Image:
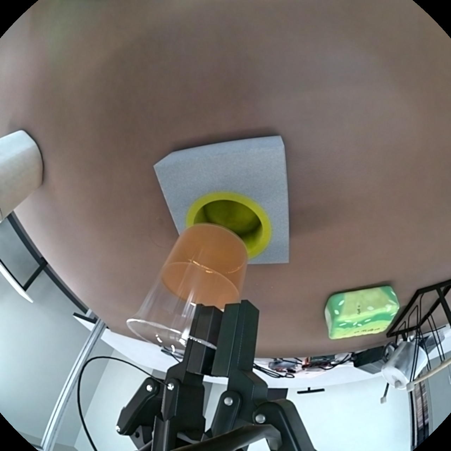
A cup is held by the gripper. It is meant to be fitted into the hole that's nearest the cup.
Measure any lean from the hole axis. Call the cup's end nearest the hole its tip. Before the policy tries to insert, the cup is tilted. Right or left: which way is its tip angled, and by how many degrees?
Right, 2 degrees
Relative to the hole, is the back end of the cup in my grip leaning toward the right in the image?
No
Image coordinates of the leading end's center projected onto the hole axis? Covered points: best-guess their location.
[222, 249]
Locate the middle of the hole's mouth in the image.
[227, 230]
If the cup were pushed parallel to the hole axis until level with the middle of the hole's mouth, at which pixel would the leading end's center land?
[219, 230]
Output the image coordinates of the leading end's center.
[213, 248]
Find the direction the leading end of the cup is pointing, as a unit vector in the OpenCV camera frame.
[0.22, -0.63, 0.74]
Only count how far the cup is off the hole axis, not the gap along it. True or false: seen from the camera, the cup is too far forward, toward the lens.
False
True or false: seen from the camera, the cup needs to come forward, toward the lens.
True
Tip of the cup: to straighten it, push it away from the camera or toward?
Away
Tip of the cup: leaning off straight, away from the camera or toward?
Toward
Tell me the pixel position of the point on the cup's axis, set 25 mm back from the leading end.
[205, 269]
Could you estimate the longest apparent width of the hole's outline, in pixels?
71
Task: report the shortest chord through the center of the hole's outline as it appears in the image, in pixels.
55
